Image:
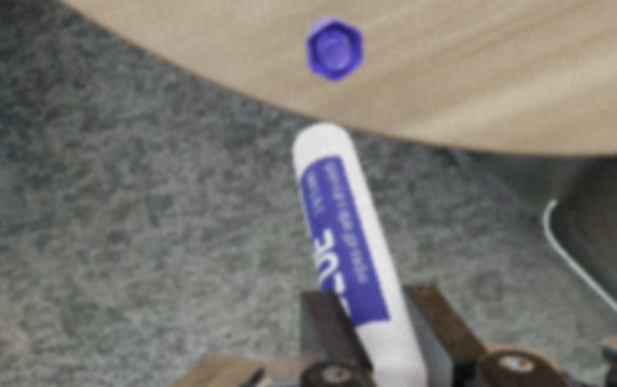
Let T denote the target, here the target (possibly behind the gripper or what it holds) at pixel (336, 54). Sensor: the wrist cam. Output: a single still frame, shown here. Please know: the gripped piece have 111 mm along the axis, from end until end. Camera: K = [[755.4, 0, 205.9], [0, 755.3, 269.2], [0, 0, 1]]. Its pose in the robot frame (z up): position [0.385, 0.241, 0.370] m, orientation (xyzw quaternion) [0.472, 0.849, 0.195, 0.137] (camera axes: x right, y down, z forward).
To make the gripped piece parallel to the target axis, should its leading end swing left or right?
right
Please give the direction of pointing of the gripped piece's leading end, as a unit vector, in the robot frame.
[-0.15, -0.18, -0.97]
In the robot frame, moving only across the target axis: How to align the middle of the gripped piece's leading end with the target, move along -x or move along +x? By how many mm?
20 mm -x
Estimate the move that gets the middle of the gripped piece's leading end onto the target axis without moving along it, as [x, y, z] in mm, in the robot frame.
[-19.7, -4.0, 0.0]
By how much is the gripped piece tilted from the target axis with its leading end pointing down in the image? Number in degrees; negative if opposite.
-13
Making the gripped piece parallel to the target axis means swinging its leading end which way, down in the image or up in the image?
down
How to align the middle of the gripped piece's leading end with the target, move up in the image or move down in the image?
up
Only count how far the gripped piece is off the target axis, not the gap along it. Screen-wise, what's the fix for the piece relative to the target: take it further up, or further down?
Take it further up on the screen.
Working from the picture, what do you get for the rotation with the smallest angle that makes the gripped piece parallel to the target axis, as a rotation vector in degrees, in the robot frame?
[10, -9, 0]
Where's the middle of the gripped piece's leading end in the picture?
(321, 149)
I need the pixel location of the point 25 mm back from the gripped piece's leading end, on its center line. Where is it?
(335, 198)
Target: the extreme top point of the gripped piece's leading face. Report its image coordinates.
(325, 122)
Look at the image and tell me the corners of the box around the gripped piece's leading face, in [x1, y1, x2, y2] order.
[292, 123, 351, 173]
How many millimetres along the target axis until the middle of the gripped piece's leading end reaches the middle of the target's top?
Hard to tell from nearly end-on: about 17 to 44 mm. A look from the side would help.
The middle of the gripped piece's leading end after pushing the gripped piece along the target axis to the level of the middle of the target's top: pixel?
(311, 112)
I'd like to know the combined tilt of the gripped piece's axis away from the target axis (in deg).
14
